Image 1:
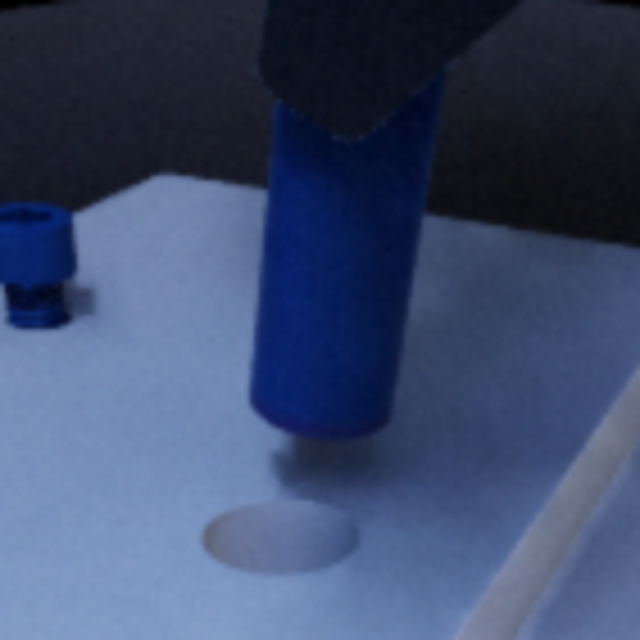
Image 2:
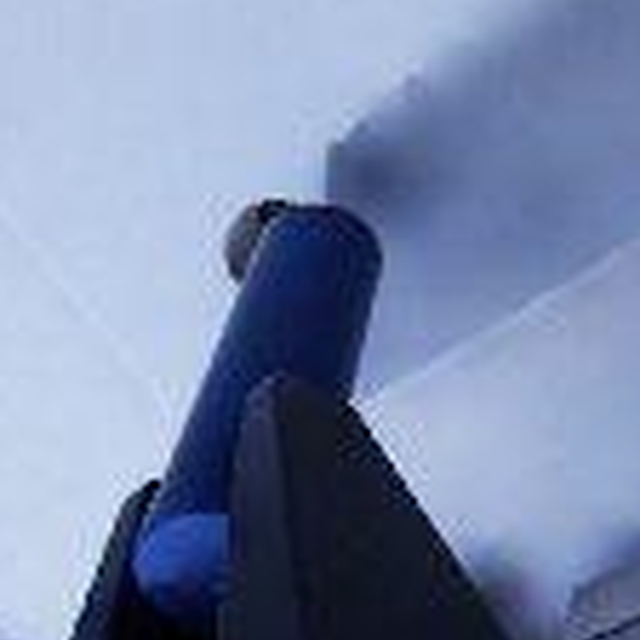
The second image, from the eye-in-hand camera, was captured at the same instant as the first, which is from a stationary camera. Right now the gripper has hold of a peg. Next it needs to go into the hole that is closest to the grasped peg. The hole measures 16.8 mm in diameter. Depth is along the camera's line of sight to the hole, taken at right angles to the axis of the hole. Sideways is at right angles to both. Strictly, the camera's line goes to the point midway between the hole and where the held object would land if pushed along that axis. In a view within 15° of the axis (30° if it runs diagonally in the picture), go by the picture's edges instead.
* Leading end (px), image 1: x=320, y=407
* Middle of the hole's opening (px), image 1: x=281, y=535
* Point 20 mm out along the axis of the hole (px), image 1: x=277, y=363
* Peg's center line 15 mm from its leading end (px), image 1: x=336, y=282
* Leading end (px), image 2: x=321, y=254
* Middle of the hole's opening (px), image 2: x=283, y=256
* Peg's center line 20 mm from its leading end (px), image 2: x=287, y=360
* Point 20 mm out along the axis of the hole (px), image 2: x=235, y=336
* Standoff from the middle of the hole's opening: 11 mm
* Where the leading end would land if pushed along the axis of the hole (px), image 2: x=341, y=216
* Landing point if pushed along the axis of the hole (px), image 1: x=321, y=493

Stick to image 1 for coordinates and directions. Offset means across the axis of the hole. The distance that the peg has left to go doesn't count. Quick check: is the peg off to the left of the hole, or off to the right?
It's off to the right.

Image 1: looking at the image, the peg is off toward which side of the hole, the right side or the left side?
the right side

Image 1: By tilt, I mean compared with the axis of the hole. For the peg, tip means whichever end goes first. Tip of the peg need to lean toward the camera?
Yes

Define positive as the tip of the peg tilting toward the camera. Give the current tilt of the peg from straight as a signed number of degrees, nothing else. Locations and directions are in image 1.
-4

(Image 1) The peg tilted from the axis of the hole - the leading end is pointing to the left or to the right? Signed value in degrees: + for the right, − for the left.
-6

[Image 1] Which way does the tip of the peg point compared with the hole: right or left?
Left

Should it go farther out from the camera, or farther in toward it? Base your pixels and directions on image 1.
Farther in toward the camera, 10 mm.

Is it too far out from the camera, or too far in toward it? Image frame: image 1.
Too far out from the camera, 10 mm.

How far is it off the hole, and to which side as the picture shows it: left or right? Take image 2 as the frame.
4 mm to the right

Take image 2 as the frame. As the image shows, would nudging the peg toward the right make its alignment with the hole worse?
Yes

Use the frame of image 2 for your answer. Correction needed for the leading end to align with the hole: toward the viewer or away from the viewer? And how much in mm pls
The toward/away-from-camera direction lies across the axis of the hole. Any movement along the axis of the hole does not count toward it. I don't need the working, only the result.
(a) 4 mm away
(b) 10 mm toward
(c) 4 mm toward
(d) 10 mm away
d

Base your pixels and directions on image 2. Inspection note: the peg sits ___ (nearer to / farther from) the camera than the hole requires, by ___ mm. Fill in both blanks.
Nearer to, 10 mm
